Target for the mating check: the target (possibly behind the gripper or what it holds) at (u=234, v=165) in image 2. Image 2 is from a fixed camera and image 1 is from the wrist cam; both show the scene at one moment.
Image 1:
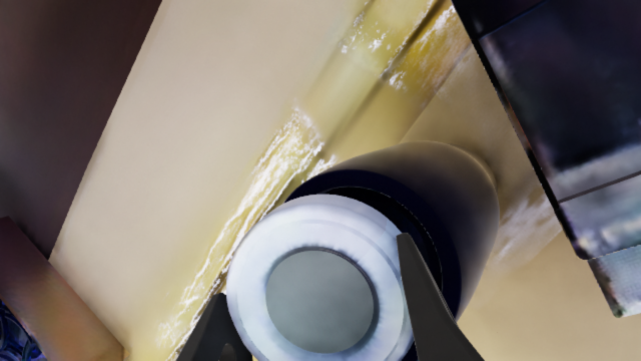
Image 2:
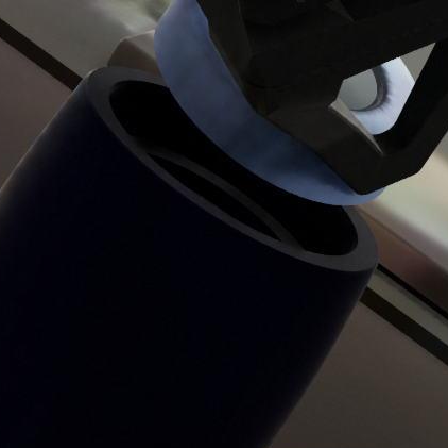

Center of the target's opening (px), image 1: (353, 272)
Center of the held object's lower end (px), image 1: (327, 283)
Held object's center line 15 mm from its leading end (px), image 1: (317, 304)
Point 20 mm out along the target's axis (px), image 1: (330, 292)
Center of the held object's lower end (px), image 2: (274, 101)
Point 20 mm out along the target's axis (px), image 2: (284, 89)
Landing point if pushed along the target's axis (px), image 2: (235, 161)
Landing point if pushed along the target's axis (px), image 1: (345, 268)

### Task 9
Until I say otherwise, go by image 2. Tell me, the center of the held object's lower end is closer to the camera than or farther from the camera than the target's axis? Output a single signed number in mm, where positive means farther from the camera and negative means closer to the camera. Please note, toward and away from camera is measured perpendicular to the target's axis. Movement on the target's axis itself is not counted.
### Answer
3.2

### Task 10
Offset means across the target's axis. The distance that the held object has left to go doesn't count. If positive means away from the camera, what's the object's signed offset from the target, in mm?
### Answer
+3.2 mm

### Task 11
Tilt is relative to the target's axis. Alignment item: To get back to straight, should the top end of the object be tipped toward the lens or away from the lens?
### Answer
The top end should be tipped 14° away from the lens.

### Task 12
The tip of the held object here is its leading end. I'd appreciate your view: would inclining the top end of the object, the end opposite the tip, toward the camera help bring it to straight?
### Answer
No

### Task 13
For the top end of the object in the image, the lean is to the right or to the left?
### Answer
right

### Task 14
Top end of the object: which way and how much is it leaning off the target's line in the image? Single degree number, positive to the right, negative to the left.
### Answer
4°

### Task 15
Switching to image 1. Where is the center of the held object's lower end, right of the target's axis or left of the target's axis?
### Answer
Left

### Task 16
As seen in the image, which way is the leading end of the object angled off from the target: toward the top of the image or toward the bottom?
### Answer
top

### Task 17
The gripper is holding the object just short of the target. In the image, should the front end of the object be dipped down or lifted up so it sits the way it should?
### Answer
down
